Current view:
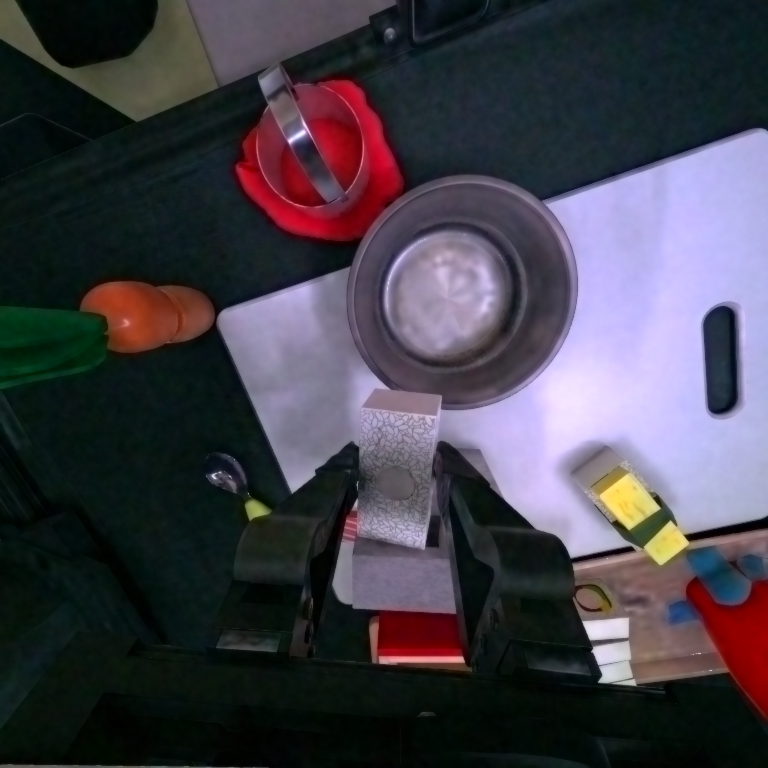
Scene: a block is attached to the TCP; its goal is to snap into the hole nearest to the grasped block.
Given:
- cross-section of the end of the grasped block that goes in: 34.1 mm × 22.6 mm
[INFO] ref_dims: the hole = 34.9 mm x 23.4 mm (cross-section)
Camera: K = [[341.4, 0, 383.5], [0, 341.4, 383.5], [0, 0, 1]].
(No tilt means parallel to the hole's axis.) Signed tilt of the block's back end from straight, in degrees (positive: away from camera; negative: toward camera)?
-5°
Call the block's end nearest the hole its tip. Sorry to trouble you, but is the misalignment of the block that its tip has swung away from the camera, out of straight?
Yes
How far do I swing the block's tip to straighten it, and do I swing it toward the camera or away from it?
5°, toward the camera
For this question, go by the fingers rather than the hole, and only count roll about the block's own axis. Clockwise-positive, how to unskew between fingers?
-11°
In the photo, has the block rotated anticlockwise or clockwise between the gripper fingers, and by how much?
It has rotated 11° clockwise between the fingers.
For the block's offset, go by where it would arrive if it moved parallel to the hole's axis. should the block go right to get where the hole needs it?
yes
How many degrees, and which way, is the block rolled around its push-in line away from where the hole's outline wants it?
12° clockwise.
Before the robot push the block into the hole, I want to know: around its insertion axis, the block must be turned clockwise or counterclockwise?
Counterclockwise
